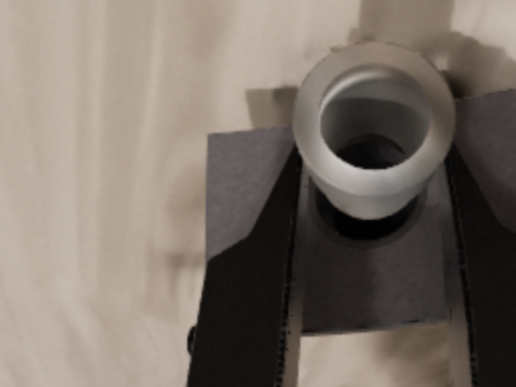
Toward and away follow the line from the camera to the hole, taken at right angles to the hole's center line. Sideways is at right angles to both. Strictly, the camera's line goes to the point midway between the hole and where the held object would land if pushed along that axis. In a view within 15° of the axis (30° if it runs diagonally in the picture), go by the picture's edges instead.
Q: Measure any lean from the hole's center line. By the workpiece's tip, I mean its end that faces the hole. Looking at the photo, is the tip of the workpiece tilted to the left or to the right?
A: To the left.

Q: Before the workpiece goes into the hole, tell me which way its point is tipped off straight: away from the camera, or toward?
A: Away

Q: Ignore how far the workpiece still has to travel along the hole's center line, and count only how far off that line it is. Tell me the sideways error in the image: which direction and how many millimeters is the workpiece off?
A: Right, 2.7 mm

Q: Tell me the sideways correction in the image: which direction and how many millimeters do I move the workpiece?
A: Left, 2.7 mm

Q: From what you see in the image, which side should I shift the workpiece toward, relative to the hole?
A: The left
